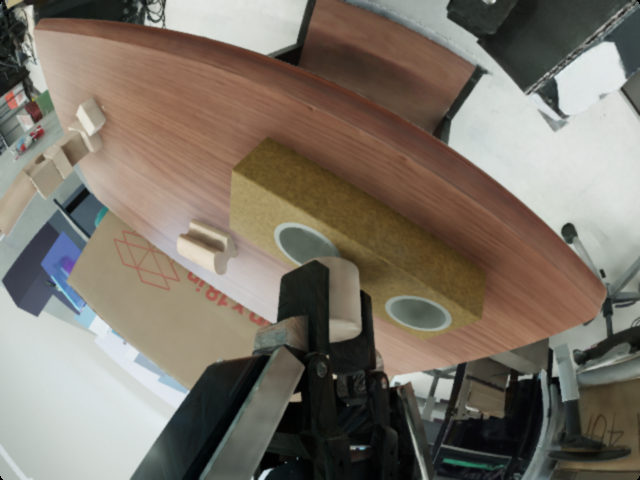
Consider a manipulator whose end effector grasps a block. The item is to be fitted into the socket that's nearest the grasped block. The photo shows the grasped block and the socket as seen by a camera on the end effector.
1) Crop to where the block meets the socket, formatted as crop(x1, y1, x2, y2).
crop(210, 160, 430, 380)
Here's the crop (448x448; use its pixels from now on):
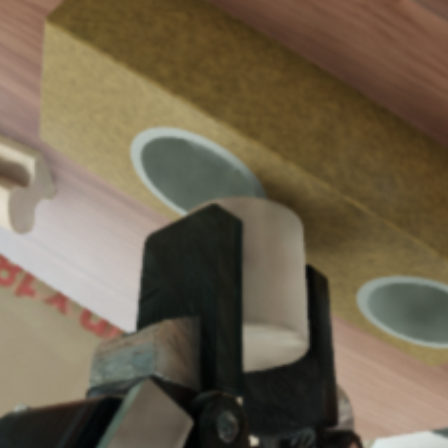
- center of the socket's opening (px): (197, 183)
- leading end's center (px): (240, 230)
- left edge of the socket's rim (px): (141, 152)
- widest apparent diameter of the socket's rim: 129 px
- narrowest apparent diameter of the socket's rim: 66 px
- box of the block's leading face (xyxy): [179, 194, 302, 260]
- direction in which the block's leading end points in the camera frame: [0.02, -0.78, 0.63]
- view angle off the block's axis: 58°
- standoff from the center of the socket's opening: 6.6 mm
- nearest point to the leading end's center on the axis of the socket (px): (184, 204)
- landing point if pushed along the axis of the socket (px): (251, 209)
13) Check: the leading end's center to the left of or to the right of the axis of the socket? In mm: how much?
right, 14.4 mm
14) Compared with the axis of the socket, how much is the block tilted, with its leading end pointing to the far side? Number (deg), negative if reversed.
8
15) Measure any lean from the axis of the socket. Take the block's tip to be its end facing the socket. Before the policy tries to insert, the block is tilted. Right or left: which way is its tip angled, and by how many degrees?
Left, 23 degrees
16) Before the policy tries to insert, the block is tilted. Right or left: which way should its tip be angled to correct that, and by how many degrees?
Right, 23 degrees
